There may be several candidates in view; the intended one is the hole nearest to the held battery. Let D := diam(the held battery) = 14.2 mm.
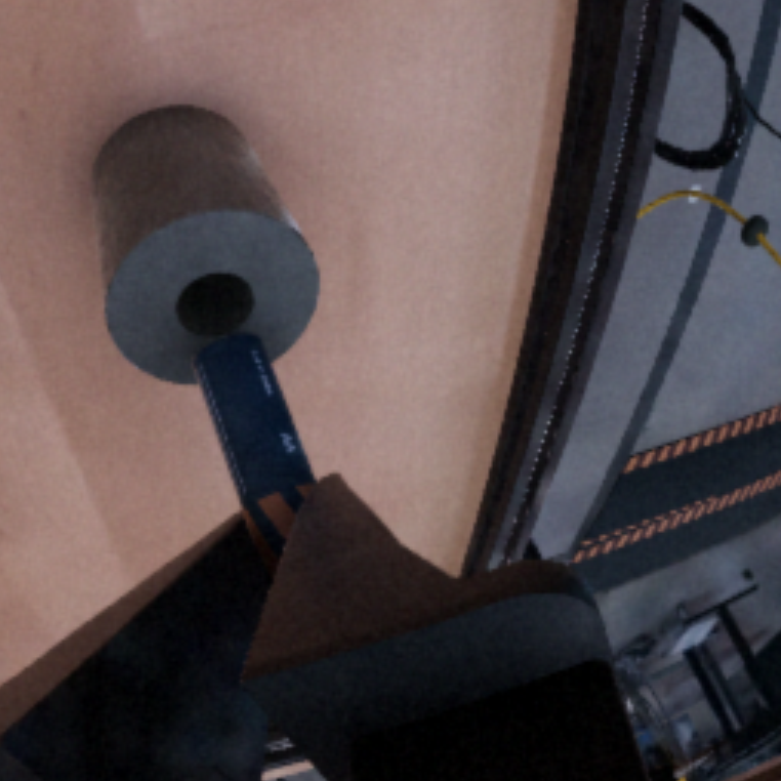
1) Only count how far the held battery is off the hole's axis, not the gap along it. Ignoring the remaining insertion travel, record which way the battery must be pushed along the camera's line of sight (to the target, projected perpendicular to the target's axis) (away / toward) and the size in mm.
Toward, 8 mm

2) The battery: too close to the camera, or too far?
Too far

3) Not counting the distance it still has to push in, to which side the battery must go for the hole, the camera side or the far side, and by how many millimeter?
To the camera side, 8 mm.

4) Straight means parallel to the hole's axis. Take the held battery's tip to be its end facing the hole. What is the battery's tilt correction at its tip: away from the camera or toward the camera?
The tip needs 25° away from the camera.

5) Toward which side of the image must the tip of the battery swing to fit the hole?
Right

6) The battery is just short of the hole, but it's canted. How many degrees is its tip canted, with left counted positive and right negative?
+2°
